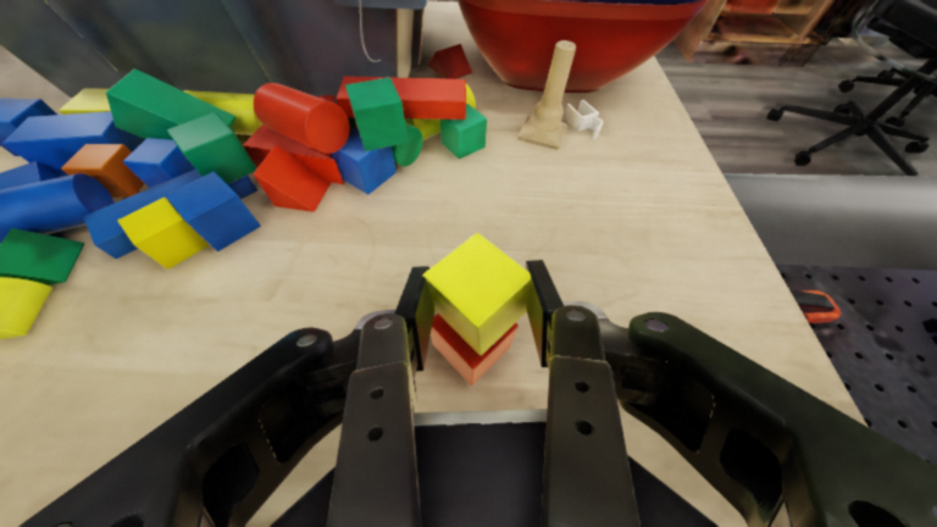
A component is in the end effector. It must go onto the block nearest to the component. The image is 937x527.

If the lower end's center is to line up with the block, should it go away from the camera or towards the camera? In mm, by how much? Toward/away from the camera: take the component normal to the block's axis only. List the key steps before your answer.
Lower end at (480, 310), block at (473, 323)
Gap along the axis ≈ 8.1 mm
Pushed straight on, it lands at (479, 318)
Its miss has a component of 5.6 px away from the camera
Scale that way ≈ 2.03 px/mm
Offset = 5.6 / 2.03 = 2.8 mm
Answer: Towards, 2.8 mm
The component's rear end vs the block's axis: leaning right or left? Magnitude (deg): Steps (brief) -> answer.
Lower end at (480, 310)
20 mm back along its center line: (478, 287)
If it were straight, that would be at (482, 287)
The difference has a component of 4.5 px left
At about 2.58 px/mm, that's 4.5 / 2.58 = 1.7 mm
Its rear end leans asin(1.7 / 20) = 5° that way, so its lower end points right
Answer: Left, 5°
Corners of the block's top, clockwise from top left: (427, 321), (473, 282), (519, 324), (473, 369)
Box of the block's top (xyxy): [427, 282, 519, 369]
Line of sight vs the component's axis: 26°
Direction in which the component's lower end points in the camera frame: [0.07, 0.56, 0.83]
